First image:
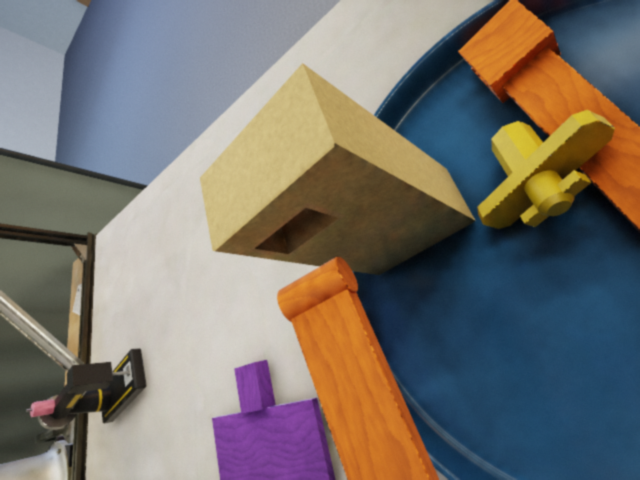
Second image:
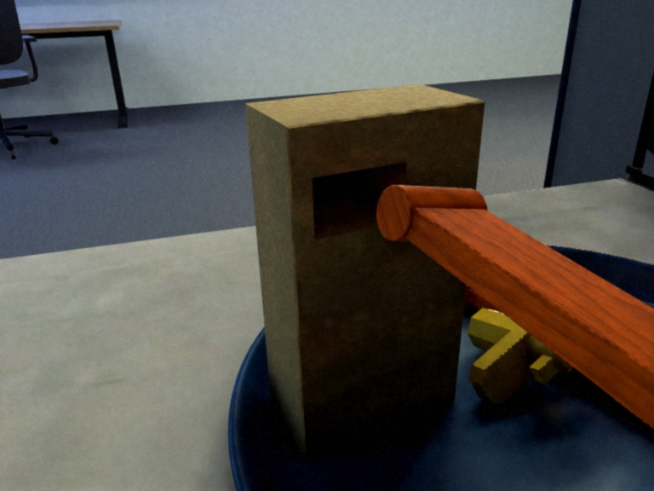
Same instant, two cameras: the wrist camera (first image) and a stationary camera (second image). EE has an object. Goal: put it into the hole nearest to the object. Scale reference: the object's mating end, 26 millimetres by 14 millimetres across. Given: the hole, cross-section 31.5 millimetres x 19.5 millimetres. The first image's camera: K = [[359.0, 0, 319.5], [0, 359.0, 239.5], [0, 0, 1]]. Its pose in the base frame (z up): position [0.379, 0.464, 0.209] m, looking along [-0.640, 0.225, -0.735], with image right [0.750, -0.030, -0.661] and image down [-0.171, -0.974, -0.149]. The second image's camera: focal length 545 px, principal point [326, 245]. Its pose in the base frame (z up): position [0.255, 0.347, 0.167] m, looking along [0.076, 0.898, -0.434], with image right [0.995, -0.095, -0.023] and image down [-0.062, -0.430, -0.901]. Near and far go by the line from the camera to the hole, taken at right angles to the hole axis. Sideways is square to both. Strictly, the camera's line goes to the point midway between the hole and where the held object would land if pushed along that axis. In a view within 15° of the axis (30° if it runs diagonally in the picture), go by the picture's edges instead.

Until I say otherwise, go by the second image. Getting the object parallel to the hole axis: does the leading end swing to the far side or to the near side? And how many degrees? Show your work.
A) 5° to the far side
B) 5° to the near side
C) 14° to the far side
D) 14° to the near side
If it were straight, the object would be seen about 40° from end-on
It's seen about 45° from end-on
Its rear end leans 45 - 40 = 5° to the far side, so its leading end points to the near side
Final answer: A
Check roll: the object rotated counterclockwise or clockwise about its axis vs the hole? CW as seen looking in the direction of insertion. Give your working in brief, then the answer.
Across its leading end, its midline runs from [412, 218] to [421, 188]
Matched to the hole, that would run from [415, 217] to [418, 188]
So it's rolled about 13° clockwise
Final answer: clockwise
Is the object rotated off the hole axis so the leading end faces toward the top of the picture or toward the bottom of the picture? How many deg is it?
up, 3°
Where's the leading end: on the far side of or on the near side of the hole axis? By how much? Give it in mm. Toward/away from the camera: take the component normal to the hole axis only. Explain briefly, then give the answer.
The second image: leading end at [416, 203], hole at [361, 200]
The first image: leading end at [310, 273], hole at [296, 233]
Let g be the gap along the axis, d the offset away from the second image's camera, and s the offset downward in the second image
s ≈ -7.6 mm
In the second image it looks 12.9 mm out along the axis: 0.57 g + 0.82 d + 0.03 s = 12.9
In the first image it looks 15.4 mm out along the axis: 0.89 g - 0.02 d + 0.46 s = 15.4
Solving: g = 21.3 mm, d = 1.2 mm
Final answer: far side, 1.2 mm
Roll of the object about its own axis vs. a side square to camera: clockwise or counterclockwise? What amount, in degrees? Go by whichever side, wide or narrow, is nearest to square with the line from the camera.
counterclockwise, 24°
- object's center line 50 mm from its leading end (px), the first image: [366, 415]
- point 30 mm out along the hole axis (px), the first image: [316, 301]
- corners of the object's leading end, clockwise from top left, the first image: [276, 288], [334, 254], [344, 258], [288, 290]
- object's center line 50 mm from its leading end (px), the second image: [563, 301]
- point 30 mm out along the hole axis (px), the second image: [416, 237]
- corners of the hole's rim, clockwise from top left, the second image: [312, 178], [406, 161], [404, 220], [314, 240]
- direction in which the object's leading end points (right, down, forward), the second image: [-0.46, -0.45, 0.76]
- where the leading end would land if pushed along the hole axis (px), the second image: [377, 180]
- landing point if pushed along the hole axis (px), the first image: [295, 224]
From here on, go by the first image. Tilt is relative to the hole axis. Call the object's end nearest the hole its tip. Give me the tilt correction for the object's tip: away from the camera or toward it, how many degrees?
Away from the camera, 2°
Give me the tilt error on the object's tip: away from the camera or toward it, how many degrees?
Toward the camera, 2°
